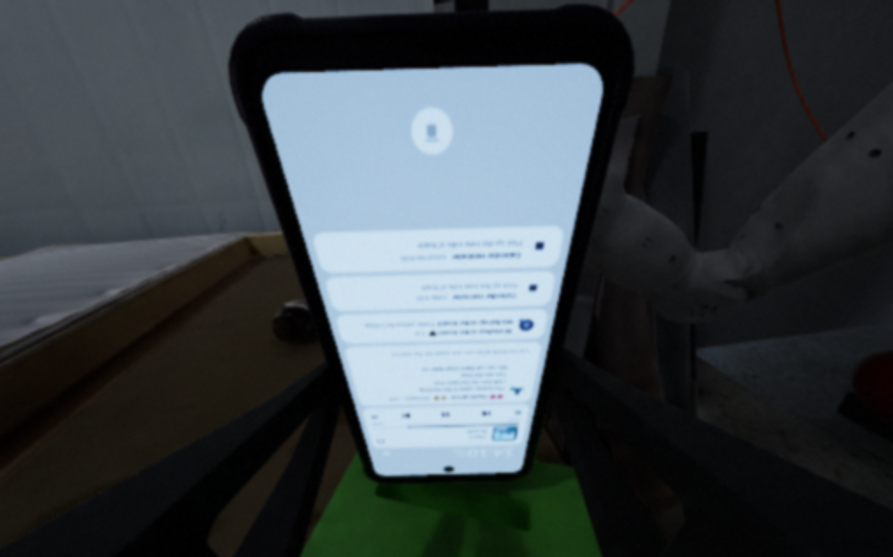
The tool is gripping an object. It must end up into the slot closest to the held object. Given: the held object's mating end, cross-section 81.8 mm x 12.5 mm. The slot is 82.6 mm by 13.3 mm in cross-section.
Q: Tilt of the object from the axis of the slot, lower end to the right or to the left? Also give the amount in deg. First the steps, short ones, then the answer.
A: Lower end at [449, 472]
50 mm back along its center line: [446, 410]
If it were straight, that would be at [443, 397]
The difference has a component of 1.3 px to the right
At about 2.32 px/mm, that's 1.3 / 2.32 = 0.6 mm
Its rear end leans asin(0.6 / 50) = 1° that way, so its lower end points to the left
Answer: Left, 1°

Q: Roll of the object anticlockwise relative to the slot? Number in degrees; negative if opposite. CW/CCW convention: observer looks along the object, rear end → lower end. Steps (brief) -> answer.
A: Across its lower end, its midline runs from [383, 473] to [515, 470]
Matched to the slot, that would run from [387, 458] to [516, 487]
So it's rolled about 13° anticlockwise
Answer: 13

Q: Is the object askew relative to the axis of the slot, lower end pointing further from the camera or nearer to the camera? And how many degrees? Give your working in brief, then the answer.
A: If it were straight, the object would be seen about 33° from end-on
It's seen about 25° from end-on
Its rear end leans 33 - 25 = 8° nearer to the camera, so its lower end points further from the camera
Answer: Further, 8°
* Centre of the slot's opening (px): [450, 498]
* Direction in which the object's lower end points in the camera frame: [0.03, 0.86, 0.51]
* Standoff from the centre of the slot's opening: 18.8 mm
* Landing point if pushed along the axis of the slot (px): [450, 495]
